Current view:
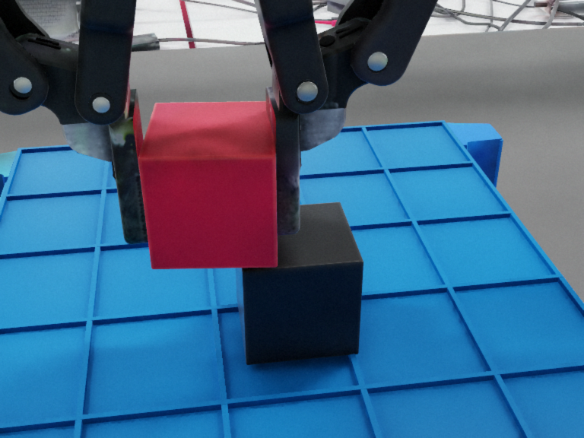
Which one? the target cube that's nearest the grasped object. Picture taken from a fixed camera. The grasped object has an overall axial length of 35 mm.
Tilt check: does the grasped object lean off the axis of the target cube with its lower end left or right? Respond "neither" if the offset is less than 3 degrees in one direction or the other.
neither
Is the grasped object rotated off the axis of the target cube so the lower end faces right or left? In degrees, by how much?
0 degrees
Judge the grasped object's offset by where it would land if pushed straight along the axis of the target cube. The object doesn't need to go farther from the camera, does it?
Yes, it does.
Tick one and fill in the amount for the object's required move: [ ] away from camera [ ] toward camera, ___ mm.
Away from camera, 3.3 mm
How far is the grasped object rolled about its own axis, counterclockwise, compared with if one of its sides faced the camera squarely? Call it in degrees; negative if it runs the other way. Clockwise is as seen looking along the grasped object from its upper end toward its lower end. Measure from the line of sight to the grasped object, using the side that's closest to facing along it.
-5
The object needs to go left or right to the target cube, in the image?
Right
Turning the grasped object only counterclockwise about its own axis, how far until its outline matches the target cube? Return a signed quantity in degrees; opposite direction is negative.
+7
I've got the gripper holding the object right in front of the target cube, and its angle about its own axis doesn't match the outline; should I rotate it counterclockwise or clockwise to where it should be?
Rotate it 7° counterclockwise.
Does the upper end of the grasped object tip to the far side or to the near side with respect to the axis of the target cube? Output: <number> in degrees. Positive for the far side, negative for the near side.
-1
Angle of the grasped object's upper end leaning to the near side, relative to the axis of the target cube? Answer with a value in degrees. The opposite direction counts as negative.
+1
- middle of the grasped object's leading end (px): x=218, y=234
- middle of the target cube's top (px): x=294, y=233
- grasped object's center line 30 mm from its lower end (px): x=212, y=143
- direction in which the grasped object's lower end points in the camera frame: [0.00, 0.85, 0.53]
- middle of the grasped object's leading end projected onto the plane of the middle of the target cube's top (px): x=218, y=242
